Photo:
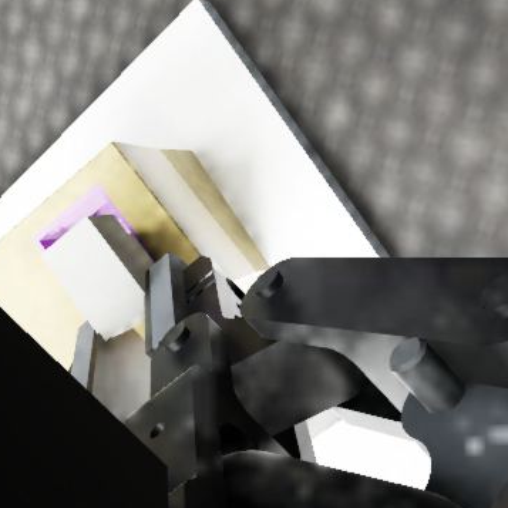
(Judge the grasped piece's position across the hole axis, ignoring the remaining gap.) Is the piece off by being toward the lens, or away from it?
Toward the lens, 7 mm.

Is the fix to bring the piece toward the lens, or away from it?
Away from the lens, 7 mm.

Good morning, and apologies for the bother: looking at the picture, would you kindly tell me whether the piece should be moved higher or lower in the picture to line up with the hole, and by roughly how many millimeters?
Higher, by 2 mm

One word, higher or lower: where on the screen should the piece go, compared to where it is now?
higher
